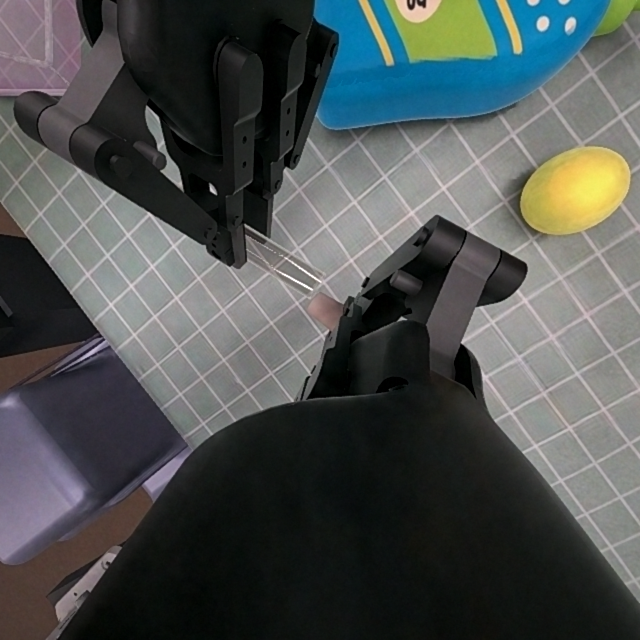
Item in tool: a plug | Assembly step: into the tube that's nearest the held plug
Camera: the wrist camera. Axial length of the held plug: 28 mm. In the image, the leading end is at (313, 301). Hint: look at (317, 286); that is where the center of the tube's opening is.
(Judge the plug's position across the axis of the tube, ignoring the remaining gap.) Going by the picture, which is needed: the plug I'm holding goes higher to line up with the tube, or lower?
higher

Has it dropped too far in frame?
Yes
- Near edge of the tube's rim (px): (316, 285)
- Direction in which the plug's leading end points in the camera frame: [-0.82, -0.56, 0.09]
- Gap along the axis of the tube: 2.4 mm
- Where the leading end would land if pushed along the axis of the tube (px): (310, 299)
